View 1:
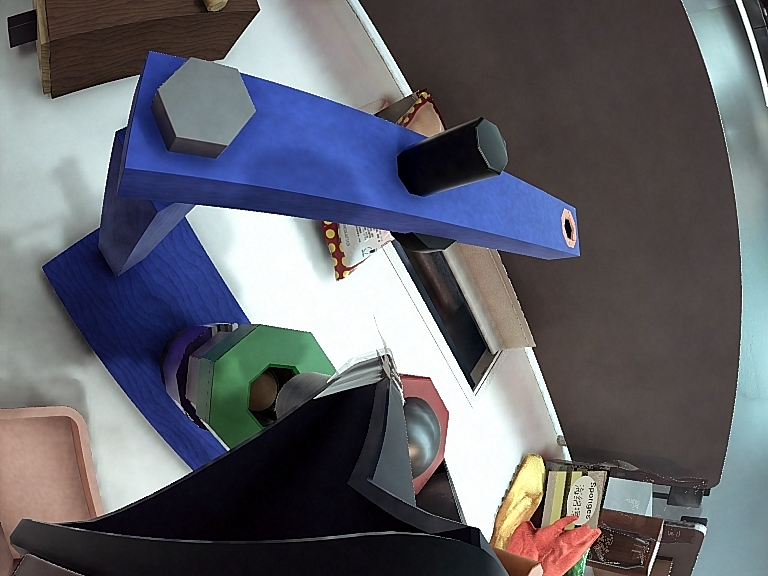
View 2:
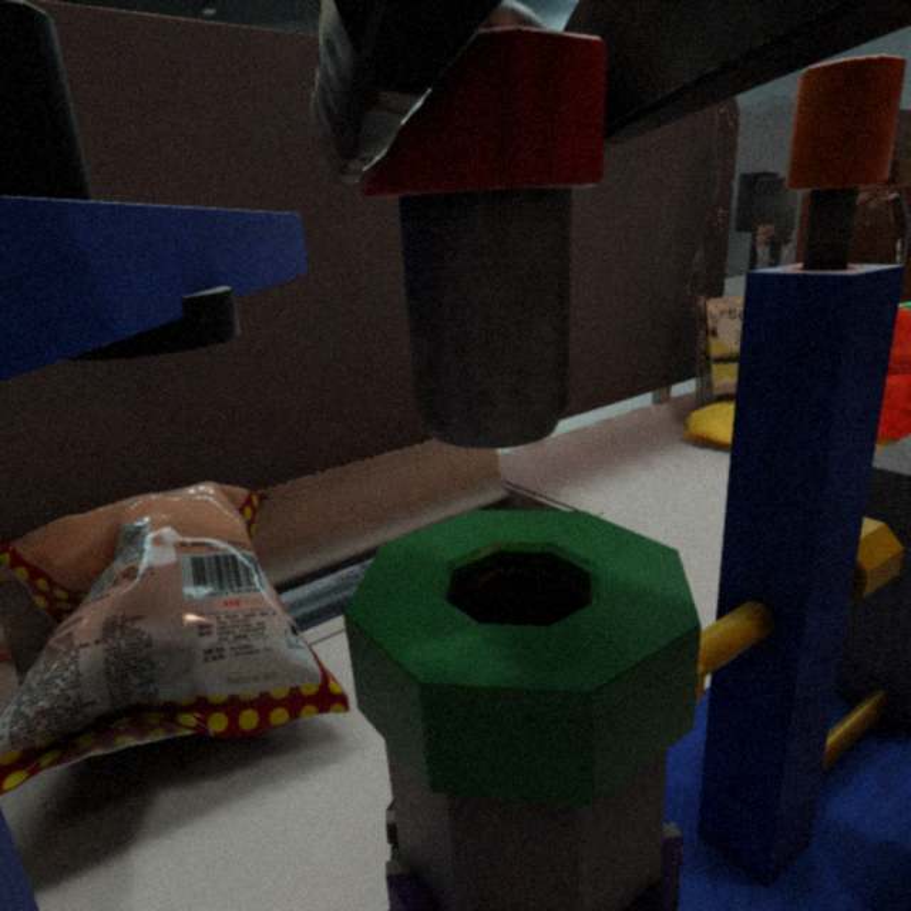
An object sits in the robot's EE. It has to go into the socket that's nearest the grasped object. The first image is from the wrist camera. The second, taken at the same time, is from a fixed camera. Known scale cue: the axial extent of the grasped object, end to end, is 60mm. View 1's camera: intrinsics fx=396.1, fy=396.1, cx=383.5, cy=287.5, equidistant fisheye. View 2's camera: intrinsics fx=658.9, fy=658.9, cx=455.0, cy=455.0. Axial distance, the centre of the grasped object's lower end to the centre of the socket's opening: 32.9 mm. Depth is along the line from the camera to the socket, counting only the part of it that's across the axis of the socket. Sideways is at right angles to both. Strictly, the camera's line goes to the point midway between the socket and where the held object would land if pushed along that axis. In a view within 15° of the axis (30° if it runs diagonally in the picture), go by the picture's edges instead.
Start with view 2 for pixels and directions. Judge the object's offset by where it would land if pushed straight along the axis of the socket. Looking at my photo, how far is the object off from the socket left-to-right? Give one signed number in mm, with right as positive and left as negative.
-3.6 mm
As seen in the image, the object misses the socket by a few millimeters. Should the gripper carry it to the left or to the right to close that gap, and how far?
To the right, 3.6 mm
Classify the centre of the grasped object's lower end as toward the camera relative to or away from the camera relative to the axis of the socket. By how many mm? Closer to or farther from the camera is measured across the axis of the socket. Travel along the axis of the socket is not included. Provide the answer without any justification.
7.5 mm toward
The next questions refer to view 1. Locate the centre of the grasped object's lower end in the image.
(301, 404)
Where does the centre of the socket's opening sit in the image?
(278, 398)
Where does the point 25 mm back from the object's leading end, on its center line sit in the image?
(342, 419)
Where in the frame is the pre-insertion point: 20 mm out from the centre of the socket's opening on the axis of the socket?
(301, 406)
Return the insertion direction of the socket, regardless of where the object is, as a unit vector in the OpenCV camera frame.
[-0.67, 0.07, 0.74]
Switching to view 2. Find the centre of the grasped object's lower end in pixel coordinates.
(491, 428)
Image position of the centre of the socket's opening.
(517, 580)
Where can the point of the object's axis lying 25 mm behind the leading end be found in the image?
(487, 271)
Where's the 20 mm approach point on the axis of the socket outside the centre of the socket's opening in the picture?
(514, 483)
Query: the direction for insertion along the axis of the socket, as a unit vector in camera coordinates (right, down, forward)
[0.06, 0.94, 0.33]
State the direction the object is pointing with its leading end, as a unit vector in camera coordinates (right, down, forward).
[0.05, 0.94, 0.35]
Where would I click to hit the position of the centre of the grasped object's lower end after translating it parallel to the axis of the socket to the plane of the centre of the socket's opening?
(498, 602)
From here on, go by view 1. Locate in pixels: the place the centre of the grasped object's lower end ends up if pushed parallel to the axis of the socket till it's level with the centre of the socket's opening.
(263, 390)
